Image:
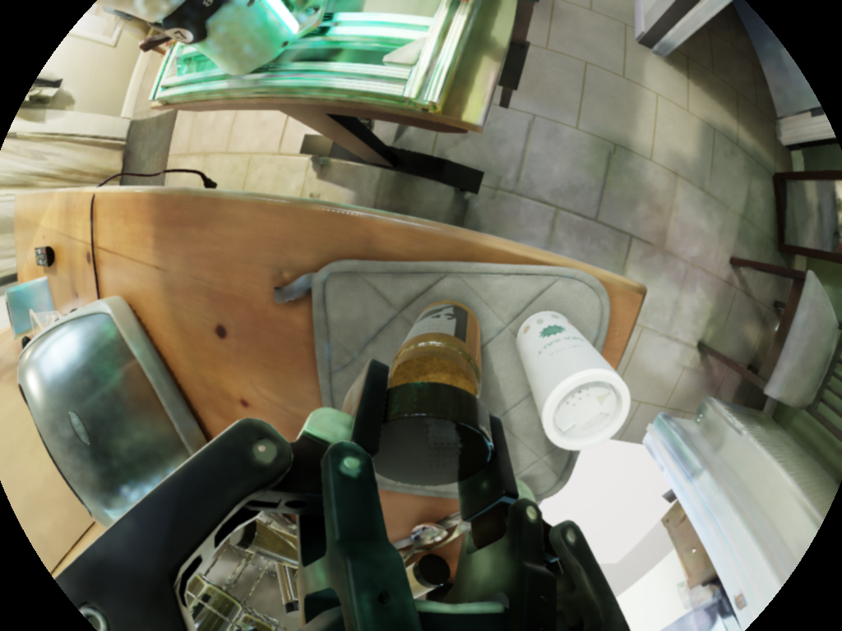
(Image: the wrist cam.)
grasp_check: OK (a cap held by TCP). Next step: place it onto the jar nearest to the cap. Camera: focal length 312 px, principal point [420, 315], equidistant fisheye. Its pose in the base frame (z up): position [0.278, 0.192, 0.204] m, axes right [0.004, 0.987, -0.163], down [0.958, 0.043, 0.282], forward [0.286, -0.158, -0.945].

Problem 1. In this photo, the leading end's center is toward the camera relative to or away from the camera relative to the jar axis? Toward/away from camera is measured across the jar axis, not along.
toward

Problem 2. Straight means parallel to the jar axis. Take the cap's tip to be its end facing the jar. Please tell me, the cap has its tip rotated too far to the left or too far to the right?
Too far to the left.
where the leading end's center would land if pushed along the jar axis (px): [436, 384]

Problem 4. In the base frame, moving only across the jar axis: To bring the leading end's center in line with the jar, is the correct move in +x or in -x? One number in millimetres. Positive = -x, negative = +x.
-2.8
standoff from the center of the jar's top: 30.0 mm
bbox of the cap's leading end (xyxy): [363, 381, 489, 457]

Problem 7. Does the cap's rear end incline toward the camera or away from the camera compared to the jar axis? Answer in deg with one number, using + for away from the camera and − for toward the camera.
14

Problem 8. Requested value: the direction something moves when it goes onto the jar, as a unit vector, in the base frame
[0.00, 0.00, -1.00]
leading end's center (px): [426, 425]
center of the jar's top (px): [432, 389]
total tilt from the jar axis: 17°
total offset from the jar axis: 3.3 mm
